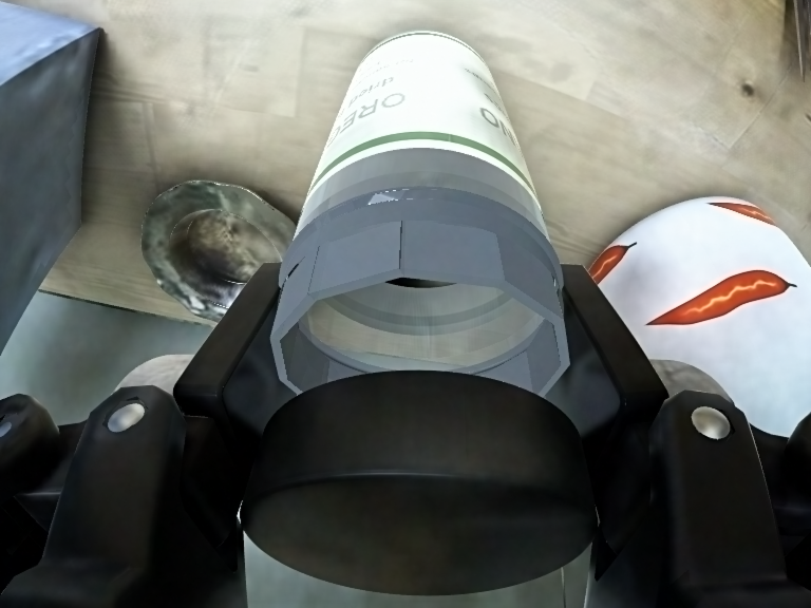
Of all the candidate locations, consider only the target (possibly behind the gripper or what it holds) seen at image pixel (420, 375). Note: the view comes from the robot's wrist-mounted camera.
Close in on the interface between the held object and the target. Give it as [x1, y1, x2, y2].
[210, 108, 710, 608]
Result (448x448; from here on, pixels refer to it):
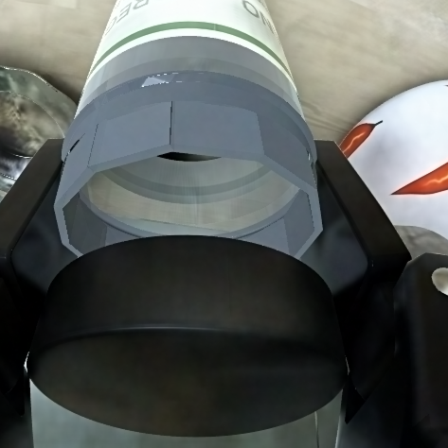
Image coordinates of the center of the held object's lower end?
x=189, y=331
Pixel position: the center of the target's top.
x=188, y=240
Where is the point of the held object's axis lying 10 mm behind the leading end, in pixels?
x=188, y=383
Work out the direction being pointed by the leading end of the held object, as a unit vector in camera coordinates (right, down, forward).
[0.04, -0.61, 0.79]
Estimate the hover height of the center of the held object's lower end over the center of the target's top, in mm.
12
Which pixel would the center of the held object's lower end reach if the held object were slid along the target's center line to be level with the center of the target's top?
x=189, y=269
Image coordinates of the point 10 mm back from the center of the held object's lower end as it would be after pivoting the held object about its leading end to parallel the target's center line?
x=189, y=386
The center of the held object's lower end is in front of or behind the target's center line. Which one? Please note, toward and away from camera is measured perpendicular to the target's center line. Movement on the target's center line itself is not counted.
Behind
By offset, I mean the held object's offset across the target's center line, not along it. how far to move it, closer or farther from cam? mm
closer, 11 mm
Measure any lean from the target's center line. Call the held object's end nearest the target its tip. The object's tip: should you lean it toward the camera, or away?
toward
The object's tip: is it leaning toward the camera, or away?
away
